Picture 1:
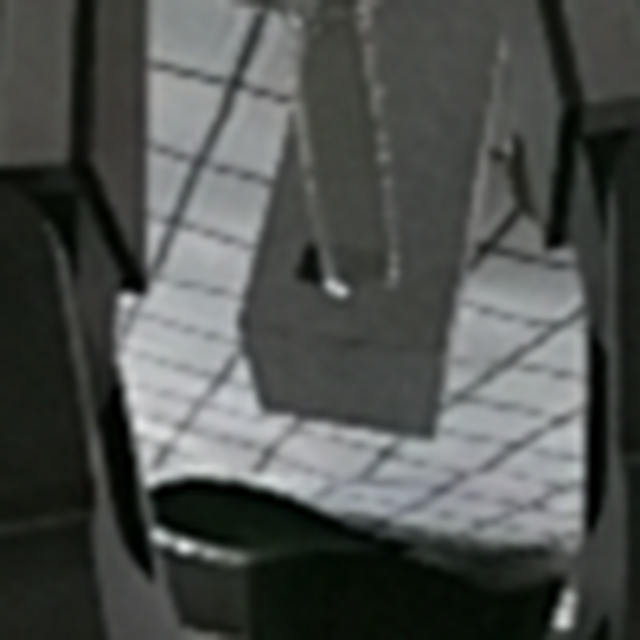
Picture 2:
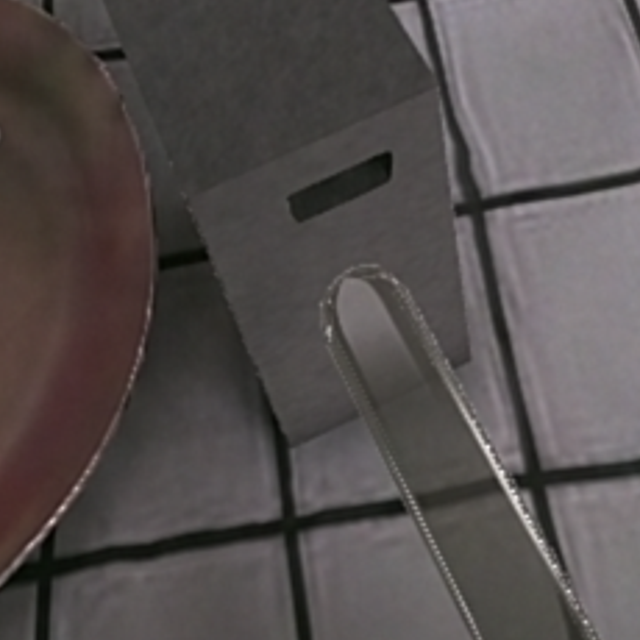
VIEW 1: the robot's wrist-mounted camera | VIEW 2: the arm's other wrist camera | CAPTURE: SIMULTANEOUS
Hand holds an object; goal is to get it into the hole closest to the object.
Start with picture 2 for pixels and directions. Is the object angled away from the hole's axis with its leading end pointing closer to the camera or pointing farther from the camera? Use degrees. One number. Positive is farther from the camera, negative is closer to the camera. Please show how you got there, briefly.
If it were straight, the object would be seen about 63° from end-on
It's seen about 62° from end-on
Its rear end leans 63 - 62 = 1° closer to the camera, so its leading end points farther from the camera
=> 1
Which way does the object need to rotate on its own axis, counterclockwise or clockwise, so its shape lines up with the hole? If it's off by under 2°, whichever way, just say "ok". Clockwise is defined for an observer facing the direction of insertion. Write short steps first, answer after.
Across its leading end, its midline runs from [319, 296] to [374, 257]
Matched to the hole, that would run from [316, 292] to [377, 262]
So it's rolled about 19° counterclockwise
=> Clockwise
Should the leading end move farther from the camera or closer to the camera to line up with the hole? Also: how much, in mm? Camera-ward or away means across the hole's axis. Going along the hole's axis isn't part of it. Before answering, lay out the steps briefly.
Picture 2: leading end at [347, 277], hole at [341, 188]
Picture 1: leading end at [363, 287], hole at [343, 267]
Let g be the gap along the axis, d the offset away from picture 2's camera, and s the offset to the right in picture 2
s ≈ -4.1 mm
In picture 2 it looks 8.7 mm out along the axis: 0.87 g + 0.5 d + 0.01 s = 8.7
In picture 1 it looks -3.3 mm out along the axis: 0.37 g + 0.92 d + 0.15 s = -3.3
Solving: g = 15.2 mm, d = -9.1 mm
=> 9.1 mm farther
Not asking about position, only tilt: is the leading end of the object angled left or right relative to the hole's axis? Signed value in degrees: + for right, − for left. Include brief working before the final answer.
Leading end at [347, 277]
30 mm back along its center line: [482, 533]
If it were straight, that would be at [476, 538]
The difference has a component of 7.3 px right
At about 10.6 px/mm, that's 7.3 / 10.6 = 0.7 mm
Its rear end leans asin(0.7 / 30) = 1° that way, so its leading end points left
=> -1
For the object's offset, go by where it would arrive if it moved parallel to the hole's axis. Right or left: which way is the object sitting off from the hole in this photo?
left
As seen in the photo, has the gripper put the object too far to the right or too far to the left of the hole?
It has put it too far to the left.
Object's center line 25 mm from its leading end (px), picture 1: [355, 224]
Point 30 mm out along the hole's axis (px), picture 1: [337, 189]
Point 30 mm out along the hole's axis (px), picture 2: [454, 406]
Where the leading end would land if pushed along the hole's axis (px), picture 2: [293, 168]
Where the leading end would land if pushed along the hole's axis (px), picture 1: [364, 322]
